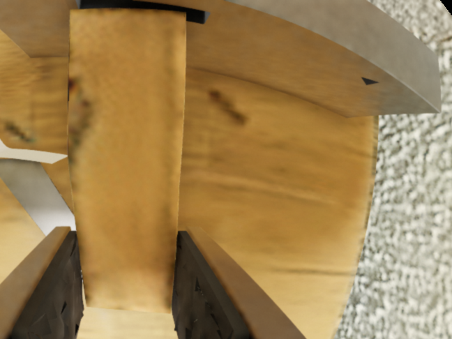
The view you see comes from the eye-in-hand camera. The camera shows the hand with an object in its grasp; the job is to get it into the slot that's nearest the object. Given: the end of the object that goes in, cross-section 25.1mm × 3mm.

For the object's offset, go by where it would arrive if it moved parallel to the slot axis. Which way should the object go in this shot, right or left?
It should go right.

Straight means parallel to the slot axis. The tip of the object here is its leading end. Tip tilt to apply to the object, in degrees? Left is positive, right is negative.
-5.6°

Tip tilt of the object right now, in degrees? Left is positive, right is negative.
+5.6°

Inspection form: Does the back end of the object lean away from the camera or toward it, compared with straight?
The back end leans 7.0° away from the camera.

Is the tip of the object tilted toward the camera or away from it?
toward
